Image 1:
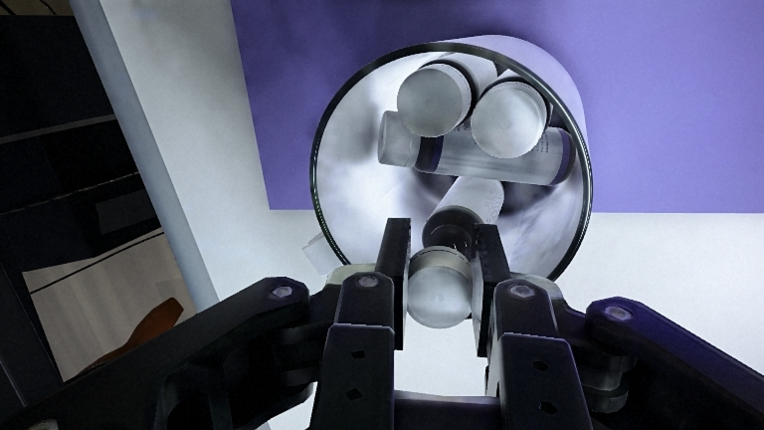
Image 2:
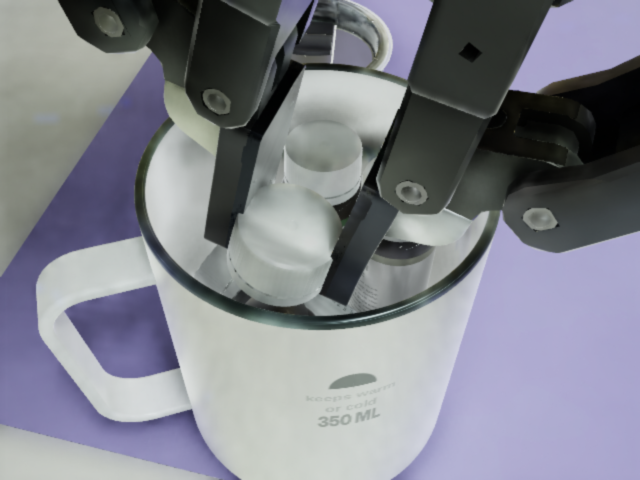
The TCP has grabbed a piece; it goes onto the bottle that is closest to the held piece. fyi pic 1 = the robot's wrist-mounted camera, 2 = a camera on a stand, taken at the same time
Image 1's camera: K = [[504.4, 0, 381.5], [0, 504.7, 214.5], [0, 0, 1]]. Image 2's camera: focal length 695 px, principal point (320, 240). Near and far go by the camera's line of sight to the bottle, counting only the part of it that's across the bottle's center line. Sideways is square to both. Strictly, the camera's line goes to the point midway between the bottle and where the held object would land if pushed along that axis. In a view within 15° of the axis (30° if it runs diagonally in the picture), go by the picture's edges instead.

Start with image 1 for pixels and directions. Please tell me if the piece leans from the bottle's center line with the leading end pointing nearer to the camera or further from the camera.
further
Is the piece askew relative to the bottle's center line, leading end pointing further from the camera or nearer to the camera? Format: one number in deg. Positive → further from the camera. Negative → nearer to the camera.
+5.7
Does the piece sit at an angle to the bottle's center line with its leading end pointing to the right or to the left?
left
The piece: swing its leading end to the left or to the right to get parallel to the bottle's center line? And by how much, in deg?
12.5° right
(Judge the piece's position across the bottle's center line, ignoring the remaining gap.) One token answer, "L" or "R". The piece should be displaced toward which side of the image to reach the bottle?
L
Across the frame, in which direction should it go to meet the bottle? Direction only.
left
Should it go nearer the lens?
No
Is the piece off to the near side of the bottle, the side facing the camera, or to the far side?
near
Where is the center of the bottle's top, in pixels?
(447, 250)
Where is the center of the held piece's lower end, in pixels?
(438, 276)
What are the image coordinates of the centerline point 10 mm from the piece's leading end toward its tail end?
(438, 292)
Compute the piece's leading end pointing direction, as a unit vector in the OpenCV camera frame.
[0.10, -0.35, 0.93]
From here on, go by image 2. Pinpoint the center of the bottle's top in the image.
(273, 318)
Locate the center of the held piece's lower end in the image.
(278, 261)
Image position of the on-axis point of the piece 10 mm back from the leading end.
(287, 234)
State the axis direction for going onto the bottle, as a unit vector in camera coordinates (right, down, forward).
[-0.01, 0.64, 0.77]
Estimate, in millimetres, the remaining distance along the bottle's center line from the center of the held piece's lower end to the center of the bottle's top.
21.3 mm
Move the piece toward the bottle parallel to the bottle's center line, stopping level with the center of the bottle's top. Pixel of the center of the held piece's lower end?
(281, 318)
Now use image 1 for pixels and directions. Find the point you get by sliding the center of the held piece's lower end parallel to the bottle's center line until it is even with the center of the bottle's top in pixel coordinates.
(452, 250)
